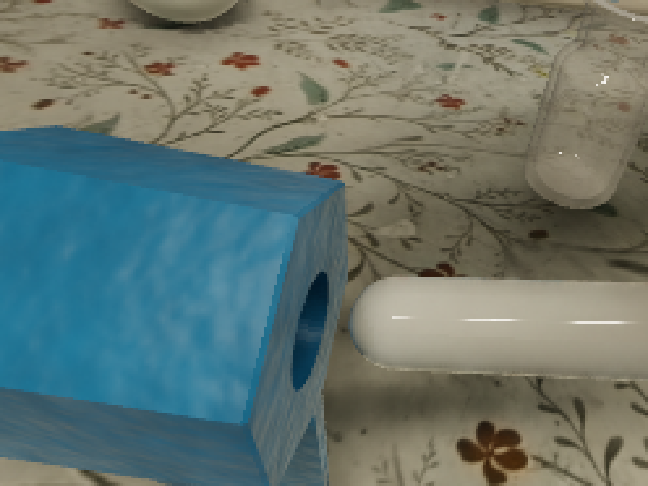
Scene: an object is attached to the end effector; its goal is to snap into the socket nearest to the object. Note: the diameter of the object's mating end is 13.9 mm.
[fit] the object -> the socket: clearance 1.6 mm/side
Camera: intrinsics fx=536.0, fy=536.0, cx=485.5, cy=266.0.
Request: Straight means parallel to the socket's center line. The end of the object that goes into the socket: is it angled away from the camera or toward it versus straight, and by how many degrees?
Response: Away from the camera, 4°
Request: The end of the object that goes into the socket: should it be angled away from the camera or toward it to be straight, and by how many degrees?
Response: Toward the camera, 4°
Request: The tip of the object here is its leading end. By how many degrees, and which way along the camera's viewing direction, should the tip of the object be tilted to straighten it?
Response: 4° toward the camera
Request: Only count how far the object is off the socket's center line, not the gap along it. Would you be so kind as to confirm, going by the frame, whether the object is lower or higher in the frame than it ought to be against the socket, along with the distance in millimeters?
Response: Higher, 2.3 mm
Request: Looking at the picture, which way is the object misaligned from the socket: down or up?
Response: Up
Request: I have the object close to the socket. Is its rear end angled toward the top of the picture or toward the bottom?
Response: Top
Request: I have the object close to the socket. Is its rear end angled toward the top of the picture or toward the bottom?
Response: Top
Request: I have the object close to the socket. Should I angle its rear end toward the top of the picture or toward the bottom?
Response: Bottom
